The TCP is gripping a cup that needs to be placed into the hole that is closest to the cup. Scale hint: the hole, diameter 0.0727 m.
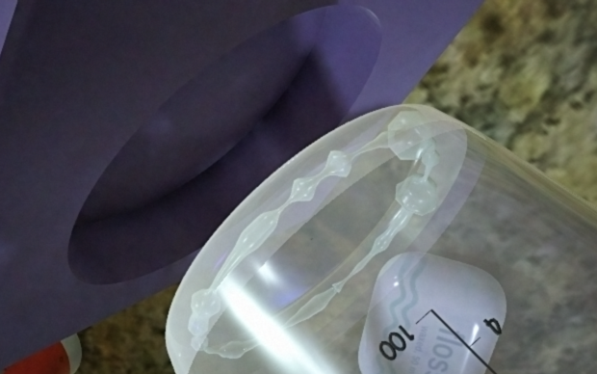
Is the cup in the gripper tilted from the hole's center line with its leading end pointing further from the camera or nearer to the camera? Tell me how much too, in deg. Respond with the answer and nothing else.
8° further

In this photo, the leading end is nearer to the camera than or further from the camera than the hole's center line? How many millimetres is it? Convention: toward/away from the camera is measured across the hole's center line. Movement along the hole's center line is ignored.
4.7 mm further

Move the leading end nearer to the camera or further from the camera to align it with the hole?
nearer
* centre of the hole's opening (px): (237, 156)
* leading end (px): (306, 231)
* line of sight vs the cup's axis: 70°
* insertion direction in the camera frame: [-0.64, -0.72, 0.25]
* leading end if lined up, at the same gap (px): (301, 229)
